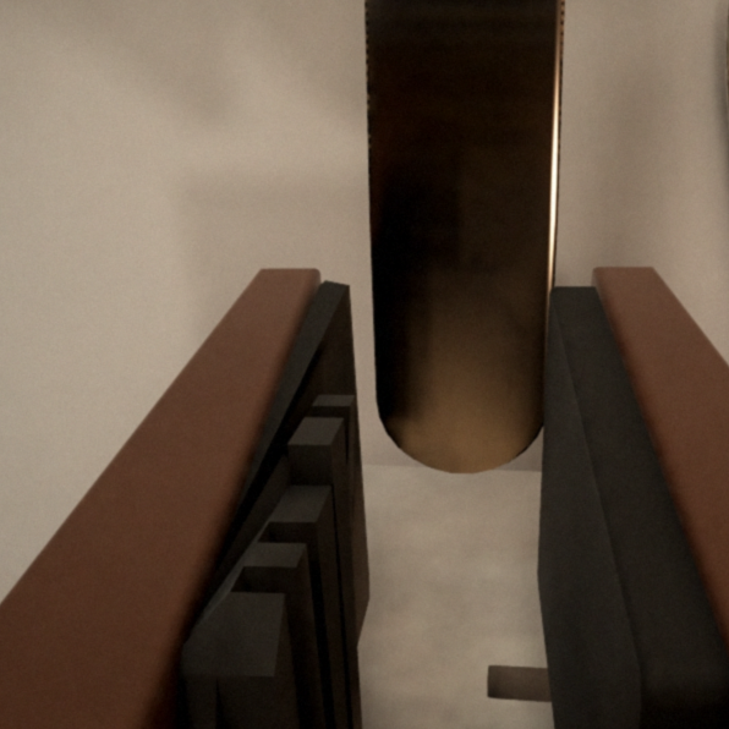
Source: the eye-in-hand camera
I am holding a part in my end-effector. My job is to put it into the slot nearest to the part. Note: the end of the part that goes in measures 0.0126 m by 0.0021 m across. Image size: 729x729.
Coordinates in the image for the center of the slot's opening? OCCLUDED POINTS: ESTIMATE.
(574, 686)
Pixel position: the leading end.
(461, 465)
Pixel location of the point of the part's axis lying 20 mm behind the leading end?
(463, 213)
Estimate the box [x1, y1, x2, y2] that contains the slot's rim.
[486, 664, 667, 710]
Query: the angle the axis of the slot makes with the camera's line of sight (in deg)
44
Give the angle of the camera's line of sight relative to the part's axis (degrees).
56
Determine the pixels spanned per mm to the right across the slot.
12.6
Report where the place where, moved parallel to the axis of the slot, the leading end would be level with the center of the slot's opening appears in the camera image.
(461, 653)
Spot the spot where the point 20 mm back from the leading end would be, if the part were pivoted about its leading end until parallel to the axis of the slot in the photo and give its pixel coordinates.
(462, 212)
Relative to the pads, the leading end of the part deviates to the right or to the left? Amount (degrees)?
0 deg
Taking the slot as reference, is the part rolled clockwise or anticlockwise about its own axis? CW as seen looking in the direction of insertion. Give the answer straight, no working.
anticlockwise
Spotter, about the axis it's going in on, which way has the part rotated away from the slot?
Counterclockwise
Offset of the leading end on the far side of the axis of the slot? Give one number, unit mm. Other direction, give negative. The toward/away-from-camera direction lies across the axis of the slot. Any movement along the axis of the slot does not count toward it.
2.7
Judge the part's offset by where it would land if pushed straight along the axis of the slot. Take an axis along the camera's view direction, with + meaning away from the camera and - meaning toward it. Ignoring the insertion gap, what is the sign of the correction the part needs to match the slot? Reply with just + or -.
-
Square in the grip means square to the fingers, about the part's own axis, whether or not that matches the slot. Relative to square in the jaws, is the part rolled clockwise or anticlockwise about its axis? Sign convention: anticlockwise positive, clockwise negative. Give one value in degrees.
-1
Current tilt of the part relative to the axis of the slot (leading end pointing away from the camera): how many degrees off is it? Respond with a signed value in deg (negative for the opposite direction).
1
